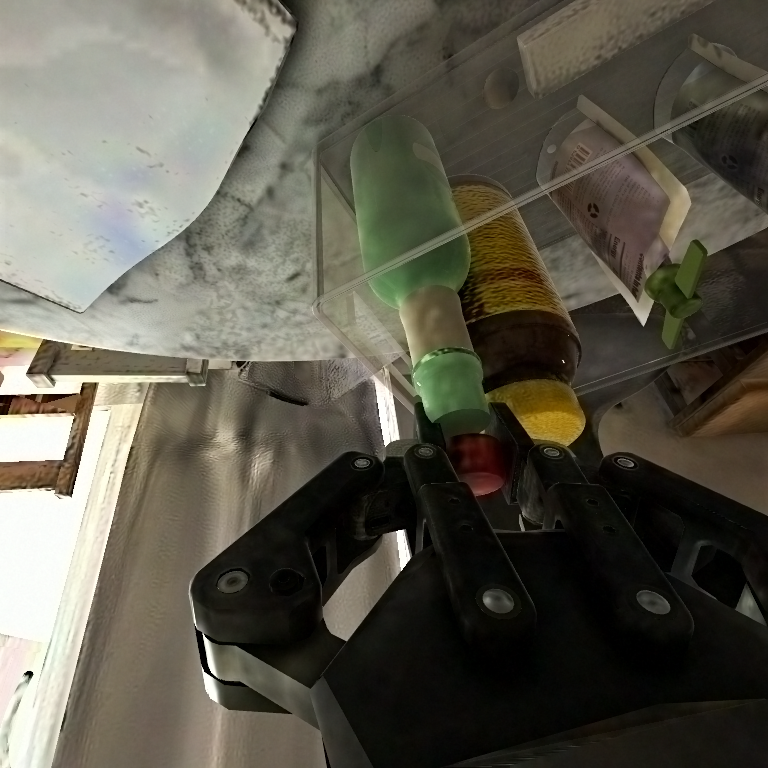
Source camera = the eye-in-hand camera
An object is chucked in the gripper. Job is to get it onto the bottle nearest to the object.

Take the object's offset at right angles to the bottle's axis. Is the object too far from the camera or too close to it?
Too far from the camera, by 7.0 mm.
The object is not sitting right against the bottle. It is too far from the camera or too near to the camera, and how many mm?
Too far from the camera, by 7.0 mm.
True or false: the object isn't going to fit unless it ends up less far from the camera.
True
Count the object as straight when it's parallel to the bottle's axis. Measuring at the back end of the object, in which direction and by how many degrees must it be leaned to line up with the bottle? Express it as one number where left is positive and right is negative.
-5°
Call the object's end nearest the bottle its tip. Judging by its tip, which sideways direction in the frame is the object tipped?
Right
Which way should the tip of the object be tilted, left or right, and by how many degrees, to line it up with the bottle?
Left, 5 degrees
